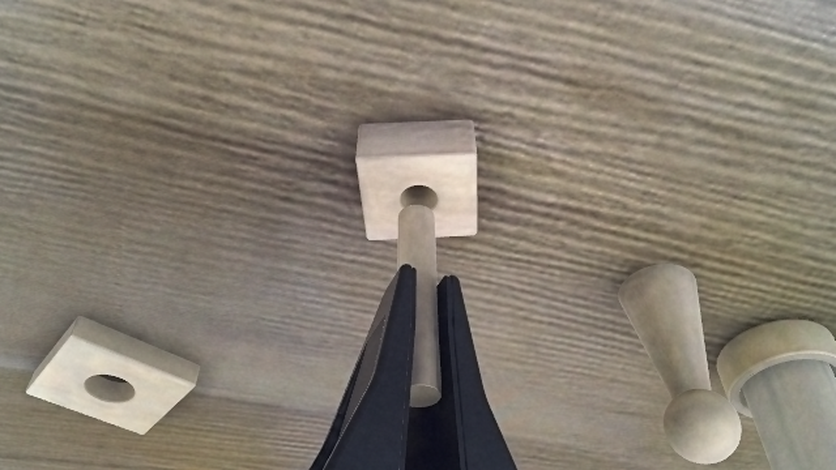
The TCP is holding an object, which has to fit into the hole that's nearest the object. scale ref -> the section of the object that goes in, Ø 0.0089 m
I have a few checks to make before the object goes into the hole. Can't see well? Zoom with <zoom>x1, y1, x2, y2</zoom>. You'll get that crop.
<zoom>300, 70, 550, 320</zoom>
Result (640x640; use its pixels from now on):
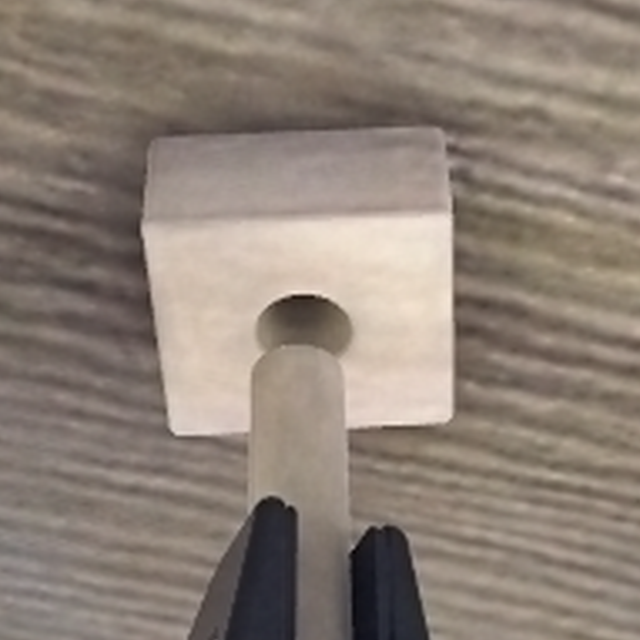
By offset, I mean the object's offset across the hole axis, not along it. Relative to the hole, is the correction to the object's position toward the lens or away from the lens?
Away from the lens
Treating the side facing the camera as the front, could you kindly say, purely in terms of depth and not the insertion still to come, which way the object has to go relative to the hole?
Toward the back
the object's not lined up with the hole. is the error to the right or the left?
to the left
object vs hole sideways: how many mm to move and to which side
1 mm, right
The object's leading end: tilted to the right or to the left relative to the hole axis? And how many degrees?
1° left
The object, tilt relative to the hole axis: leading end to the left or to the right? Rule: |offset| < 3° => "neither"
neither
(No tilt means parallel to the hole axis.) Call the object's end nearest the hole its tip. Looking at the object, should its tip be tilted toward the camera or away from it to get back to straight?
away
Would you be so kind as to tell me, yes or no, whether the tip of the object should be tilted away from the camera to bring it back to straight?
Yes
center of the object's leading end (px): (297, 373)
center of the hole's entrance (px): (303, 334)
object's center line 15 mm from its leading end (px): (299, 497)
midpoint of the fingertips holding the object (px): (313, 550)
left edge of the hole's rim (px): (255, 335)
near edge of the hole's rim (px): (303, 297)
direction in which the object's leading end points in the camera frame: [-0.02, -0.75, 0.66]
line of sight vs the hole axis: 41°
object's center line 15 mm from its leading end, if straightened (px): (297, 487)
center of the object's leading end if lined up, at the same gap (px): (304, 426)
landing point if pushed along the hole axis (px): (296, 282)
